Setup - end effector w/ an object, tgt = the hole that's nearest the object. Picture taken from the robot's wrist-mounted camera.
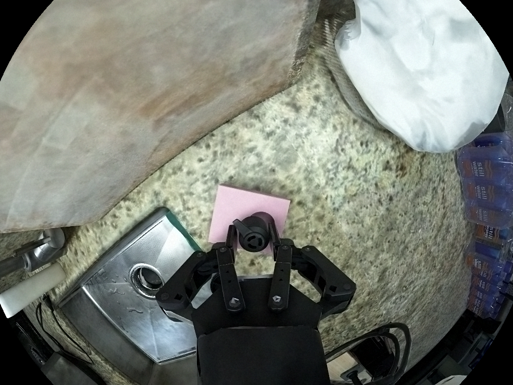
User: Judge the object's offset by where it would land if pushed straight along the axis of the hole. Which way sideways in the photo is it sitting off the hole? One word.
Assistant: left
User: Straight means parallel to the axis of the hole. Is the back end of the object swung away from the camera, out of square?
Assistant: Yes
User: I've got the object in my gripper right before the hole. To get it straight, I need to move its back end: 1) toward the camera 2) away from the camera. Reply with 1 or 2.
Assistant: 1
